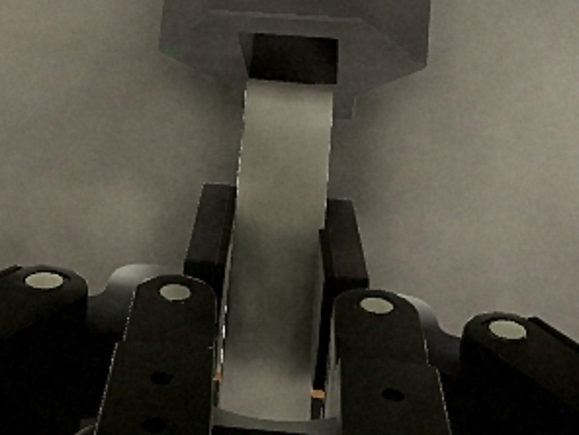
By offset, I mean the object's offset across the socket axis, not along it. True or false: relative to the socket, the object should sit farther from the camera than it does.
False
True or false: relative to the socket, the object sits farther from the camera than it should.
True
